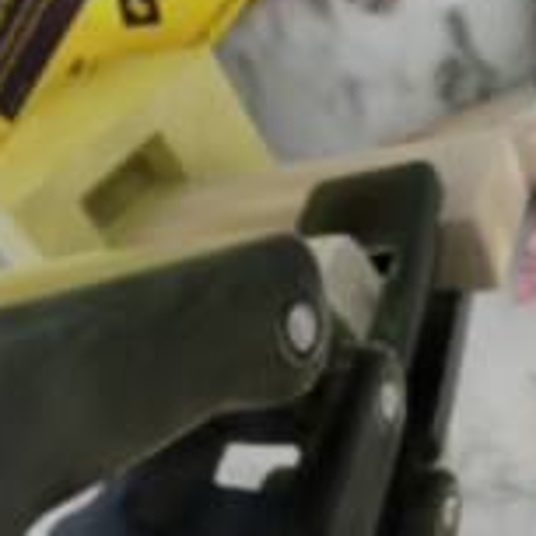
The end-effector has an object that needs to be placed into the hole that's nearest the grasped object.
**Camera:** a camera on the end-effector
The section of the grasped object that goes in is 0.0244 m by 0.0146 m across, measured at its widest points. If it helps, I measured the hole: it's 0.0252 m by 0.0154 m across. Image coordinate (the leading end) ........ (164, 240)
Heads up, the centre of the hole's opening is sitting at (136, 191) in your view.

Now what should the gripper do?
Tilt the object's tail end 12° toward the bottom of the picture and 10° toward the viewer, pivoting on its leading end. Turn it 3° anticlockwise, as seen from its tail end. Shift the object 9 mm toward the top of the picture and 6 mm toward the viewer. Then guide it straight in.

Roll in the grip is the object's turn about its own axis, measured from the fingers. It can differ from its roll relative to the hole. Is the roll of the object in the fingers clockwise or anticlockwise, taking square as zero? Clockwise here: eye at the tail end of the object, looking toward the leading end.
clockwise
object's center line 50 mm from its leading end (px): (366, 220)
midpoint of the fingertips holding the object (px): (398, 226)
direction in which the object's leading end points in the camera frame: [-0.71, 0.18, 0.68]
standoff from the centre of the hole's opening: 5 mm
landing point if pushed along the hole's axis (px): (152, 237)
